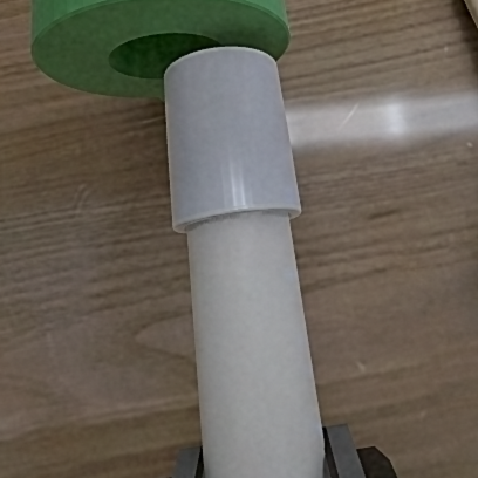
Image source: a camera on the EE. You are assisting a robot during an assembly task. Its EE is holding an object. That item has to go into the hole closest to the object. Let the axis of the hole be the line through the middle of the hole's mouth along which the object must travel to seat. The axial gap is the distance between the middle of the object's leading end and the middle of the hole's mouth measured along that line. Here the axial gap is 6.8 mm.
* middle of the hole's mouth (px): [168, 58]
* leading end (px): [221, 73]
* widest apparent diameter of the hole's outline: 117 px
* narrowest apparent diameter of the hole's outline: 45 px
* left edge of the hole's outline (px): [109, 64]
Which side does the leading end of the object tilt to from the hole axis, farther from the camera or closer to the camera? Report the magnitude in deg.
5 degrees farther
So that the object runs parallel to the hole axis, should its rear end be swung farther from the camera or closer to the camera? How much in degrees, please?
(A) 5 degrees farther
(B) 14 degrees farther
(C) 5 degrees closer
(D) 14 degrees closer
A
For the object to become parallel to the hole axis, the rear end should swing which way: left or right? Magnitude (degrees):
1 degree right
